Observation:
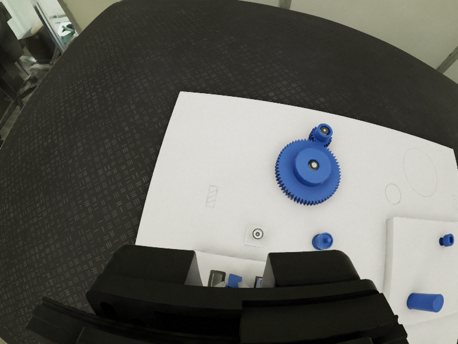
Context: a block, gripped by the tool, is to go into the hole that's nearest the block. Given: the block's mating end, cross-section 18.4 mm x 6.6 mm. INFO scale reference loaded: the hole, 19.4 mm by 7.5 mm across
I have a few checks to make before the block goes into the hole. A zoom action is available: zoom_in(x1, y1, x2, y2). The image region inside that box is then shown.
zoom_in(170, 244, 270, 344)
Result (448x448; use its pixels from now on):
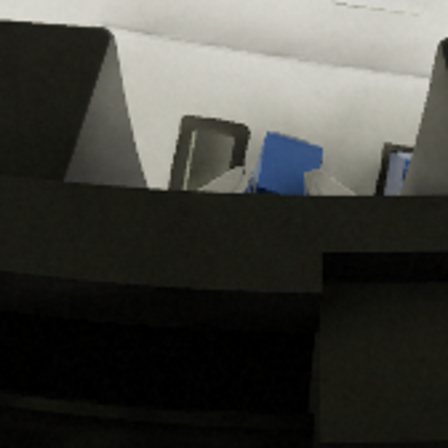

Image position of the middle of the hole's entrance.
[204, 186]

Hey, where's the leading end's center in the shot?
[275, 184]

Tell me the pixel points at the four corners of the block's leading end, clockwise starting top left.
[273, 130], [309, 141], [277, 237], [240, 226]

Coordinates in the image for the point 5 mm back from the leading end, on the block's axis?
[275, 191]

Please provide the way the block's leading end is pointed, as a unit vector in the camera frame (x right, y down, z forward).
[0.01, 0.25, 0.97]

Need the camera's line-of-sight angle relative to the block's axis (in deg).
13

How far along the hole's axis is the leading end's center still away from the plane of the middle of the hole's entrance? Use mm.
Unclear from nearly end-on: probably 0 to 16 mm. A look from the side would help.

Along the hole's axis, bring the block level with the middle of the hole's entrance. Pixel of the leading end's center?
[275, 183]

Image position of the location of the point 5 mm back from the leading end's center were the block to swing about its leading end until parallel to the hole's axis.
[275, 187]

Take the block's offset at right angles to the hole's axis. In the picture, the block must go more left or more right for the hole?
More left

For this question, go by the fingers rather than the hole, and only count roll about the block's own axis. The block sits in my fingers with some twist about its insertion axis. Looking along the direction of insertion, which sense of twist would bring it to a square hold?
Counterclockwise

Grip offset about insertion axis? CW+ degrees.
+16°

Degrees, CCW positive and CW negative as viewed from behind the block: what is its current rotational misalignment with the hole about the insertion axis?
-8°

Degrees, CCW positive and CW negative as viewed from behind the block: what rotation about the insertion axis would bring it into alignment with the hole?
8°

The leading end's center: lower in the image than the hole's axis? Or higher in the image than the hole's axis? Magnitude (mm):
0.6 mm higher

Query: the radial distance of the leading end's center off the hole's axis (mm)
12.2
